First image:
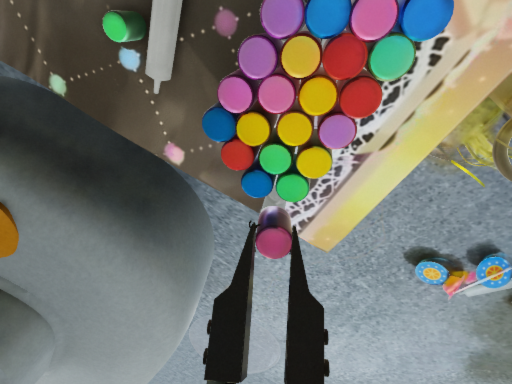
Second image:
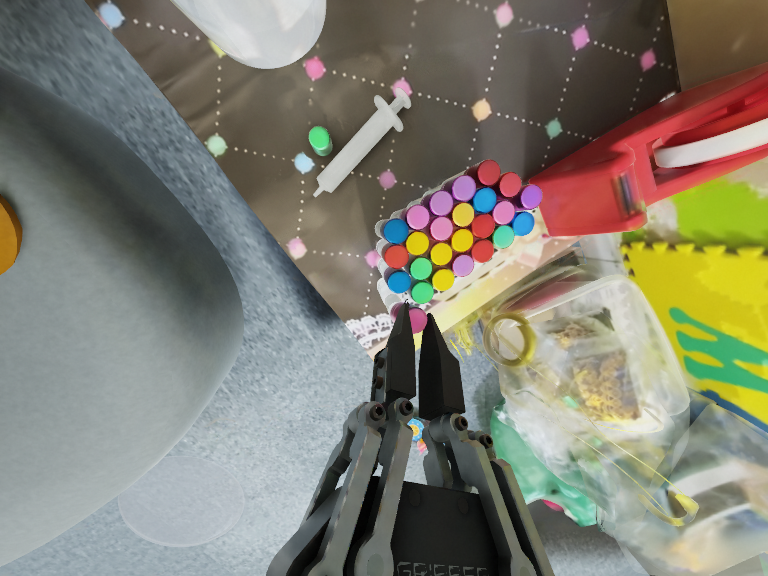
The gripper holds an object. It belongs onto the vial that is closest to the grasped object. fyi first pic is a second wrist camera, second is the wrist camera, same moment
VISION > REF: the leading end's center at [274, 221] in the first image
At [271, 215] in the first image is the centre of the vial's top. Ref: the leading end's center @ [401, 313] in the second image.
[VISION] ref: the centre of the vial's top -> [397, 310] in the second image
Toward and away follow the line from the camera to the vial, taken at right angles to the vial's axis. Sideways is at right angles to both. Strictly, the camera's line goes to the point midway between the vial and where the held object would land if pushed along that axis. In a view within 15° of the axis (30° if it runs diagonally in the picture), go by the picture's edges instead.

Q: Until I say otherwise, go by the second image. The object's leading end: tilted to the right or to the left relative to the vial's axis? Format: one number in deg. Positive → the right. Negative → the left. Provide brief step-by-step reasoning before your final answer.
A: Leading end at [401, 313]
20 mm back along its center line: [413, 319]
If it were straight, that would be at [407, 324]
The difference has a component of 7.2 px to the right
At about 1.62 px/mm, that's 7.2 / 1.62 = 4.4 mm
Its rear end leans asin(4.4 / 20) = 13° that way, so its leading end points to the left
Answer: -13
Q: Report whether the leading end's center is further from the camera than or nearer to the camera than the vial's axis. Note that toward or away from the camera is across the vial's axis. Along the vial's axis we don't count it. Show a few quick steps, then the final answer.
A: The second image: leading end at [401, 313], vial at [397, 310]
The first image: leading end at [274, 221], vial at [271, 215]
Let g be the gap along the axis, d the offset away from the second image's camera, and s the offset to the right in the second image
s ≈ 1.7 mm
In the second image it looks 3.2 mm out along the axis: 0.36 g + 0.93 d - 0.01 s = 3.2
In the first image it looks 2.3 mm out along the axis: 0.59 g + 0.36 d - 0.73 s = 2.3
Solving: g = 5.1 mm, d = 1.5 mm
Answer: further
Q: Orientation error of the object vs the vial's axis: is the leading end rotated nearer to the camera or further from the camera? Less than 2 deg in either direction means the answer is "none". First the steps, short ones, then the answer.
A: Leading end at [401, 313]
20 mm back along its center line: [413, 319]
If it were straight, that would be at [407, 324]
The difference has a component of 0.8 px nearer to the camera
At about 1.49 px/mm, that's 0.8 / 1.49 = 0.5 mm
Its rear end leans asin(0.5 / 20) = 1° that way, so its leading end points further from the camera
Answer: none
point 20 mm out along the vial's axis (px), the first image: [265, 239]
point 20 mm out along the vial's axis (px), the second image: [402, 320]
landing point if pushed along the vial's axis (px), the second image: [400, 310]
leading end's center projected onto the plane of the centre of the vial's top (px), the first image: [275, 215]
